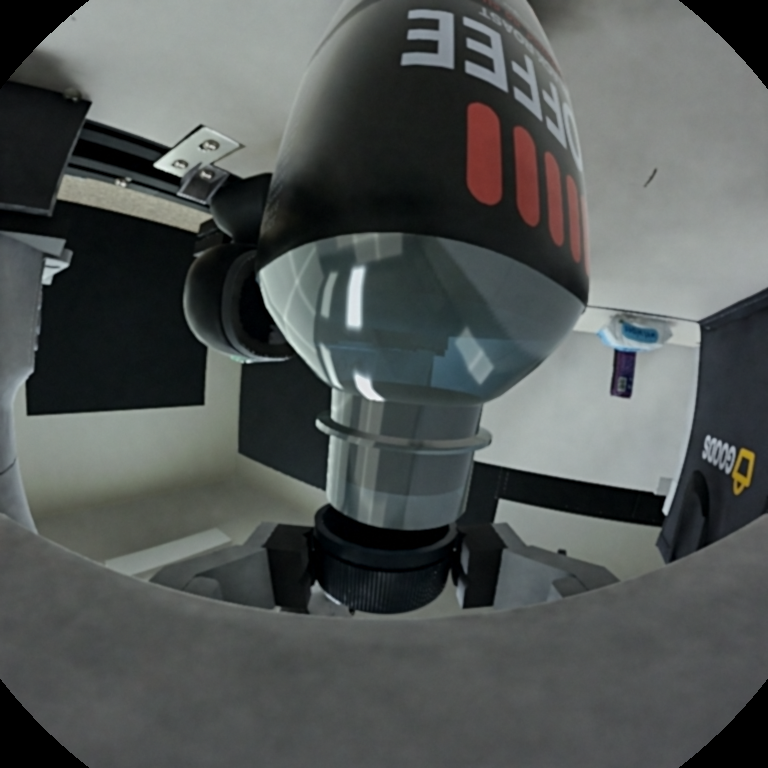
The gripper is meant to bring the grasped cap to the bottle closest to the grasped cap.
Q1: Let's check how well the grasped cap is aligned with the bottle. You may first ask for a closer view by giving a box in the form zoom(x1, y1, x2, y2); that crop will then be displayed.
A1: zoom(280, 420, 550, 690)
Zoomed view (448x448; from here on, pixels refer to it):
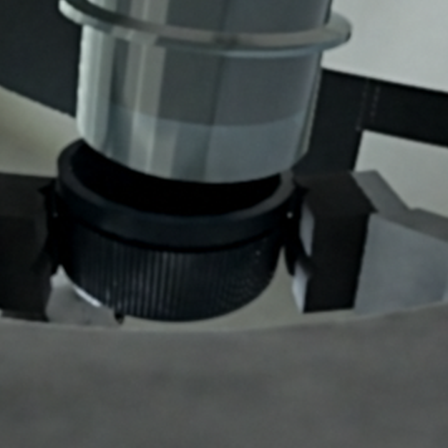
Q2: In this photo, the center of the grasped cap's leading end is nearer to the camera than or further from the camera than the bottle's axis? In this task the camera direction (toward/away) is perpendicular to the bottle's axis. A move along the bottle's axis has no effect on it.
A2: further
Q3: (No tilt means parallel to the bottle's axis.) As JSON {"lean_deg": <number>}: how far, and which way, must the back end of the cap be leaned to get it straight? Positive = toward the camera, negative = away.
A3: {"lean_deg": -4}
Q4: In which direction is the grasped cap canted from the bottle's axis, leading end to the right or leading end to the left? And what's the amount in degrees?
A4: 2 deg left
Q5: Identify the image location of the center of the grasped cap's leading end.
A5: (176, 165)
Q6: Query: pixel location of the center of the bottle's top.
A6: (193, 126)
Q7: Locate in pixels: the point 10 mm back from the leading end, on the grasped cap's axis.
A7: (171, 217)
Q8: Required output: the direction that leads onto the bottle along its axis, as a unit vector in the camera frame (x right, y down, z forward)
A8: [0.10, -0.99, -0.08]
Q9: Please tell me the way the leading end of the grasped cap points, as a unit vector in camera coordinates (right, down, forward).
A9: [0.08, -1.00, -0.01]
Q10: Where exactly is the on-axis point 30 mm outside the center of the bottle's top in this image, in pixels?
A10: (171, 286)
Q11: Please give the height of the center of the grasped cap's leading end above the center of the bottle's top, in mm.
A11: 11.7
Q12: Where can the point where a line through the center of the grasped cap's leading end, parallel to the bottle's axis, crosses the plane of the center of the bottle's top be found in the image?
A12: (183, 101)
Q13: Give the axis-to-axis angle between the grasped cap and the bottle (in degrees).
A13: 4
